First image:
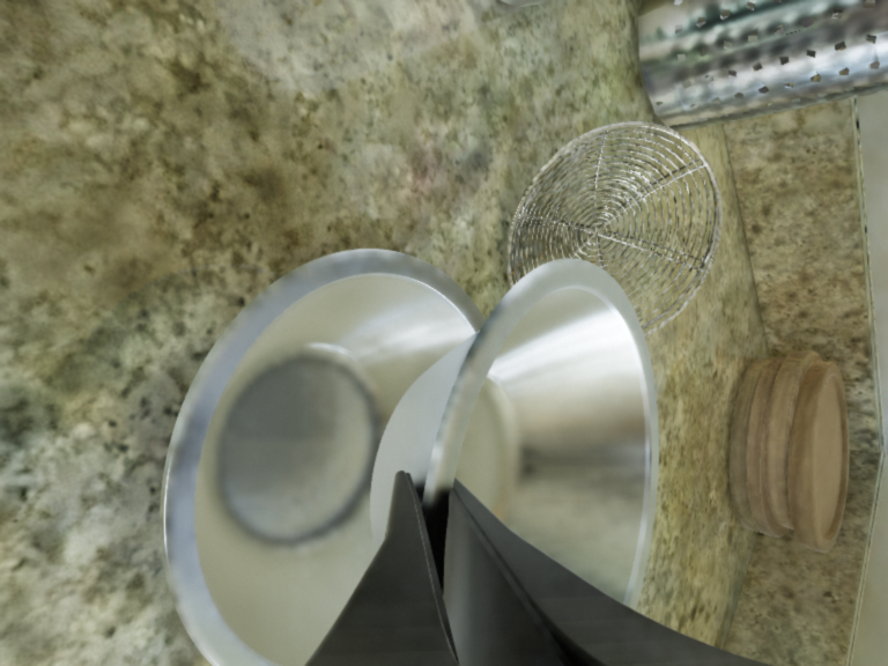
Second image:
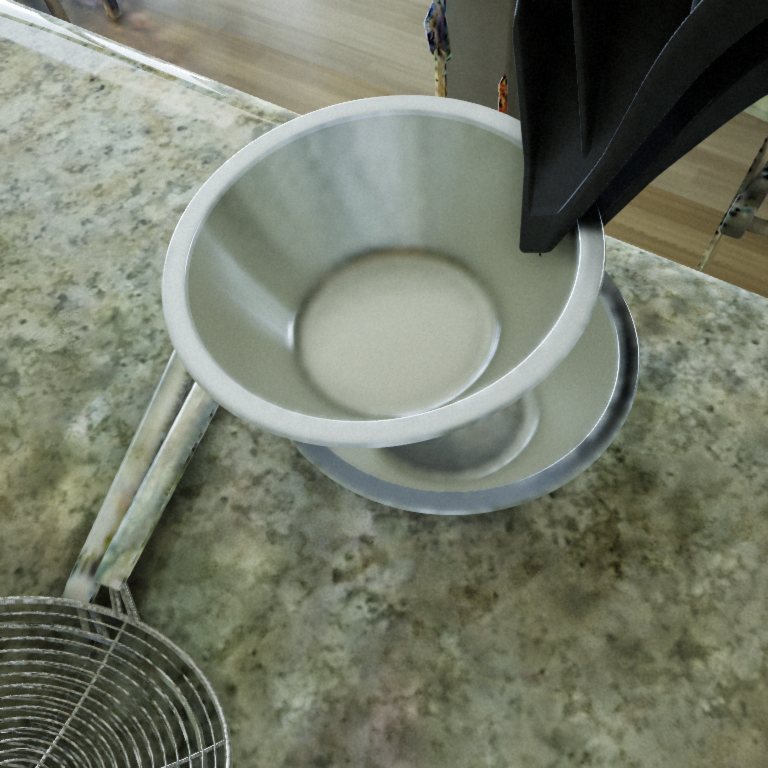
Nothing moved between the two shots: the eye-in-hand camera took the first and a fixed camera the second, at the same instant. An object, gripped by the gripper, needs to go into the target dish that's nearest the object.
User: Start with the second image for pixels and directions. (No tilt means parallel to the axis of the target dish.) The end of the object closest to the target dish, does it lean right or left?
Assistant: It leans right.
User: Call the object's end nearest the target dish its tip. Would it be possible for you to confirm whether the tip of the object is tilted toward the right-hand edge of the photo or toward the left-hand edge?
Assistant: It is tilted toward the right-hand edge.
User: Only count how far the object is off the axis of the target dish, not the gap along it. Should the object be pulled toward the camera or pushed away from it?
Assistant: pushed
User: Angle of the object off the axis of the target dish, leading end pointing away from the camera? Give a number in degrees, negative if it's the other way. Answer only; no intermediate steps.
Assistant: 1
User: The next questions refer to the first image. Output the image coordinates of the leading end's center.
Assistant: (445, 475)
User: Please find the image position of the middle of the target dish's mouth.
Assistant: (385, 468)
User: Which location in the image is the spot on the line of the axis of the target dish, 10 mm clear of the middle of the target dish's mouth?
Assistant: (407, 474)
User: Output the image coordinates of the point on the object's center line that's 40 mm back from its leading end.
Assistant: (552, 498)
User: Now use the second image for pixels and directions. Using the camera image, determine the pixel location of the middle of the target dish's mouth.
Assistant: (448, 338)
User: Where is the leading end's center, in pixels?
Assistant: (395, 331)
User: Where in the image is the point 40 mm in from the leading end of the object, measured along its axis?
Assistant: (380, 262)
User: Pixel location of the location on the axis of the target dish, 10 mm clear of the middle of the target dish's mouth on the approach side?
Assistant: (448, 322)
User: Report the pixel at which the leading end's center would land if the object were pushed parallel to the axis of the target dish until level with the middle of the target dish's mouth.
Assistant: (396, 345)
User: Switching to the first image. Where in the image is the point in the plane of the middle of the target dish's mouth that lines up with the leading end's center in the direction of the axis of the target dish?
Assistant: (427, 470)
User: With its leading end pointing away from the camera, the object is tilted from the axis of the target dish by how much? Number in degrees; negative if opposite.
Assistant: -4
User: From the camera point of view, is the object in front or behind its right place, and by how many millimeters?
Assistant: Behind, 19.7 mm
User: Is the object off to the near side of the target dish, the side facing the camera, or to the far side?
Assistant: far
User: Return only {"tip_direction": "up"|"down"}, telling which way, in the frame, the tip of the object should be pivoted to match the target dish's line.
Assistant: {"tip_direction": "up"}
